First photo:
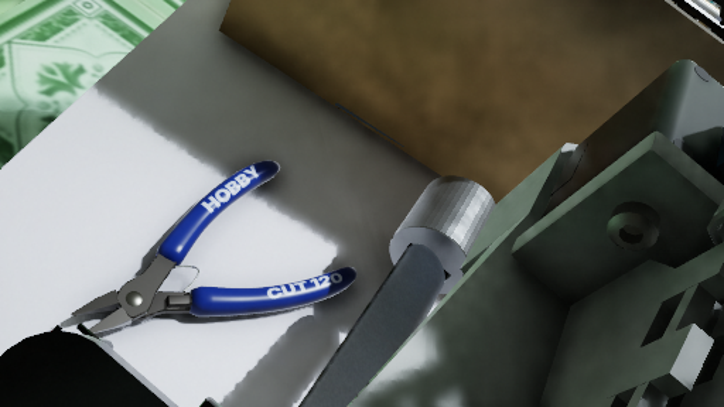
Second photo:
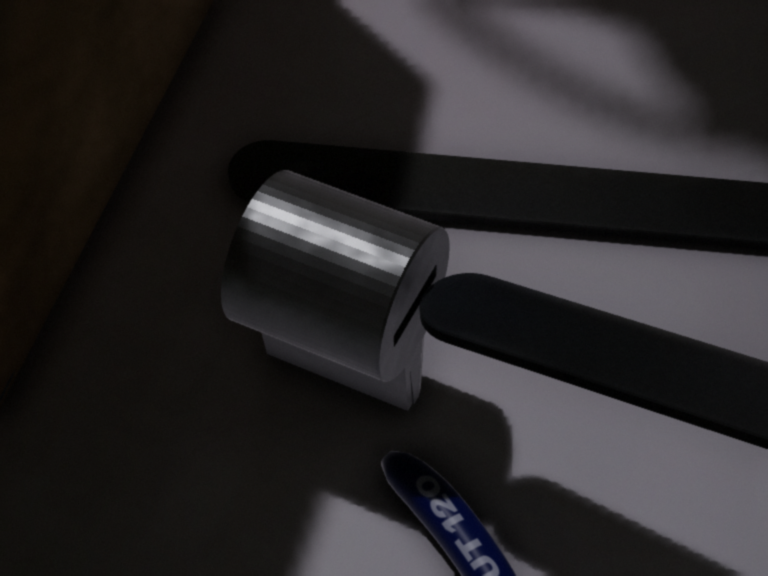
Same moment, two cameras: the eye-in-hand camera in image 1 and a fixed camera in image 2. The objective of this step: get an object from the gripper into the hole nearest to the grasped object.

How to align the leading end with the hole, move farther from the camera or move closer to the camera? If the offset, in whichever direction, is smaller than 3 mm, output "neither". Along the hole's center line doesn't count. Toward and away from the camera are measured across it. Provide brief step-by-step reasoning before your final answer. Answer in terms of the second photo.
The second photo: leading end at [425, 295], hole at [415, 305]
The first photo: leading end at [432, 255], hole at [428, 261]
Let g be the gap along the axis, d the offset away from the second photo's camera, and s the offset downward in the second photo
s ≈ -3.1 mm
In the second photo it looks 1.4 mm out along the axis: 0.97 g + 0.26 d = 1.4
In the first photo it looks -3.3 mm out along the axis: 0.73 g + 0.64 d + 0.25 s = -3.3
Solving: g = 3.6 mm, d = -8.1 mm
Final answer: Farther
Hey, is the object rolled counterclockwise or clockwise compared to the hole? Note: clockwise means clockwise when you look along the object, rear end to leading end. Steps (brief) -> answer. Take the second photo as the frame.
Across its leading end, its midline runs from [414, 309] to [437, 281]
Matched to the hole, that would run from [414, 312] to [436, 278]
So it's rolled about 10° clockwise
Final answer: Clockwise
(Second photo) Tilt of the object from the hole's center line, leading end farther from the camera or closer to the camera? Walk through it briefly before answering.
If it were straight, the object would be seen about 75° from end-on
It's seen about 67° from end-on
Its rear end leans 75 - 67 = 8° closer to the camera, so its leading end points farther from the camera
Final answer: Farther
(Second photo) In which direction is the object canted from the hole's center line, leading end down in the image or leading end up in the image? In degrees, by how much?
3° down
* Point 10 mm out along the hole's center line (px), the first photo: [420, 276]
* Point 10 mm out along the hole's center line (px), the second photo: [454, 320]
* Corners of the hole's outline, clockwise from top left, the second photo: [436, 263], [436, 275], [393, 348], [393, 336]
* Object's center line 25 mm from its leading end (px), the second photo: [523, 326]
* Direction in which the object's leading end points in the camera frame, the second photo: [-0.86, -0.28, 0.42]
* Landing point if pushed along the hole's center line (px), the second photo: [411, 289]
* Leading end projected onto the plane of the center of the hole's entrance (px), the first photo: [435, 249]
